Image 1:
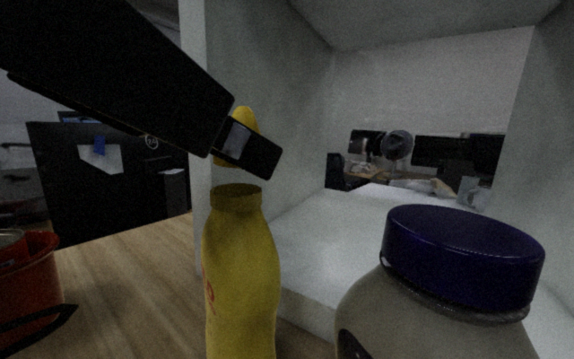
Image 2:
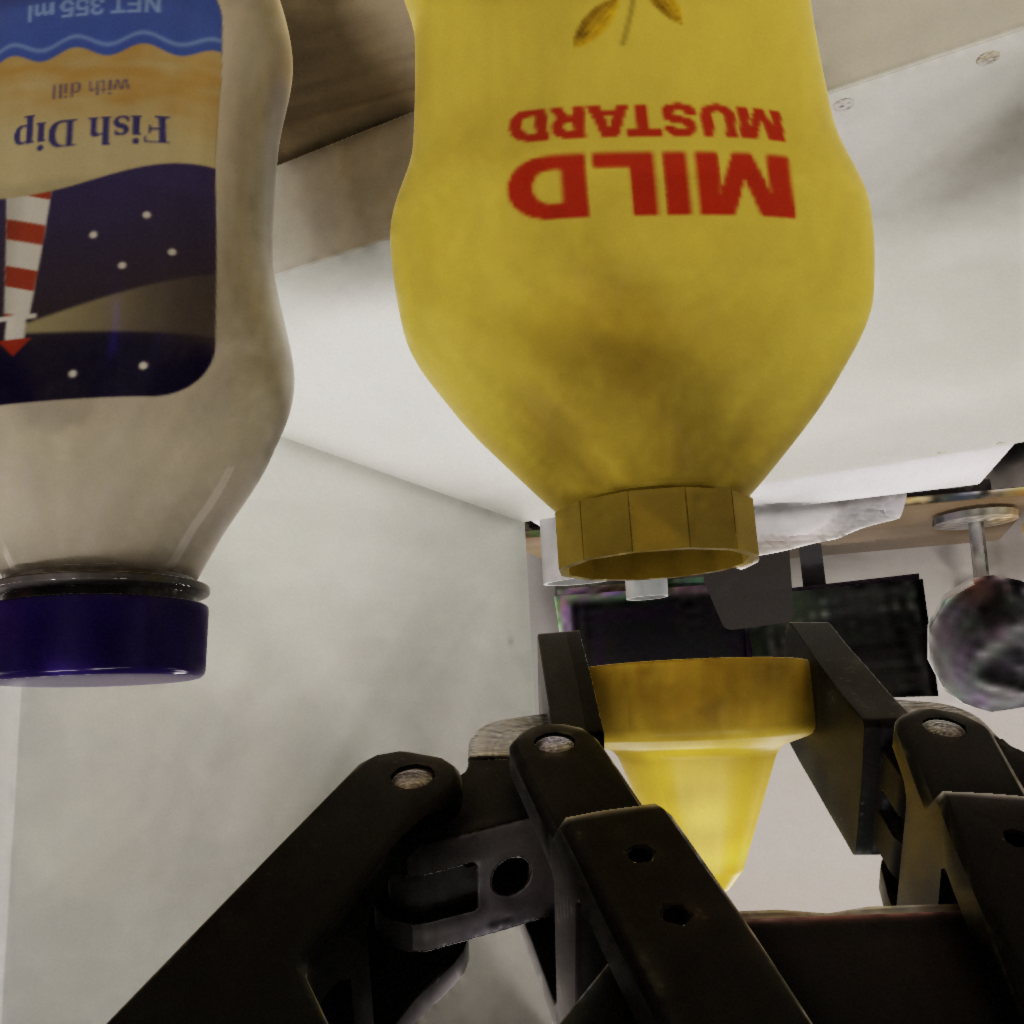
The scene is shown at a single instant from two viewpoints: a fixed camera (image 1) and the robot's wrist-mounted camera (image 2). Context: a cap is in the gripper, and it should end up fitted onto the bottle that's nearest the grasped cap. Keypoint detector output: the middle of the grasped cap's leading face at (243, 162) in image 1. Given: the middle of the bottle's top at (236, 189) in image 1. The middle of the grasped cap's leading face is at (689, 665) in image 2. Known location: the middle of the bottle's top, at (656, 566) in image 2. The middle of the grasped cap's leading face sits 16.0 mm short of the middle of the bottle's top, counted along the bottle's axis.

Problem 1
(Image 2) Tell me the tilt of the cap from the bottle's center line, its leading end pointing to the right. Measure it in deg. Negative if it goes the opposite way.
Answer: 1.1
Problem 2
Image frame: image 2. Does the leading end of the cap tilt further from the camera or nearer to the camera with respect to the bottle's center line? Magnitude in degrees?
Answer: further, 0.5°
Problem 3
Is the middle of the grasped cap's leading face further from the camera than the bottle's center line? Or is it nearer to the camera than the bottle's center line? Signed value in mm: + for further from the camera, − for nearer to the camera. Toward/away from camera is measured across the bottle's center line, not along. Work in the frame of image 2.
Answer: 8
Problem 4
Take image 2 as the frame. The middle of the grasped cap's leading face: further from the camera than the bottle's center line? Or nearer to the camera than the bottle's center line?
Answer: further
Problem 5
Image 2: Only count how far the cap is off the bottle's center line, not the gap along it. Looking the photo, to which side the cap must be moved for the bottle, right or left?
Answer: Left
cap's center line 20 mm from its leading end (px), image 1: (243, 131)
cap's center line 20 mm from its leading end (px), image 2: (699, 790)
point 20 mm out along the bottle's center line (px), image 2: (667, 690)
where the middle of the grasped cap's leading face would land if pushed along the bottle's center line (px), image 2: (680, 571)
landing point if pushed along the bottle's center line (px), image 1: (243, 186)
